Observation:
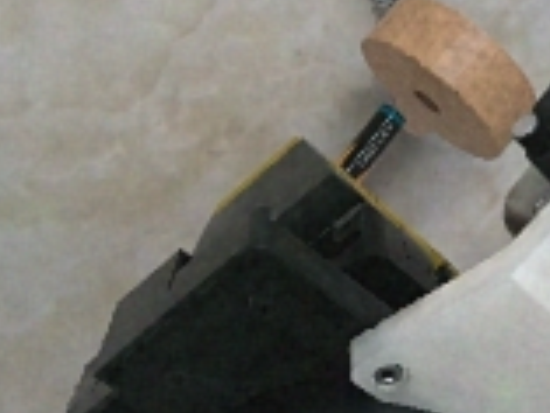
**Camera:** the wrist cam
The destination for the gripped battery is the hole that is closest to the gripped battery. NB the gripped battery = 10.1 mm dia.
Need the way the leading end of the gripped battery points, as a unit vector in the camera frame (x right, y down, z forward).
[0.61, -0.79, 0.13]
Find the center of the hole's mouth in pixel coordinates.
x=427, y=102
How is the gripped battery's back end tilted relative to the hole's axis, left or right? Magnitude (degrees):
3 degrees right
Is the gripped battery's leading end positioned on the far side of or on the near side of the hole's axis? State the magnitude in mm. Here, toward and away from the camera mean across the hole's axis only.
Unclear from this view: probably between 5.0 mm to the near side and 13.0 mm to the far side. A closer look or another angle would help.
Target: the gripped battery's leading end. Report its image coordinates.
x=395, y=111
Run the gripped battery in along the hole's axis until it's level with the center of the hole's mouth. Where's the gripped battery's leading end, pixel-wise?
x=409, y=95
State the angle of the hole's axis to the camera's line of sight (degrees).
75
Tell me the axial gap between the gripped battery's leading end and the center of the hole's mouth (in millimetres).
7.1
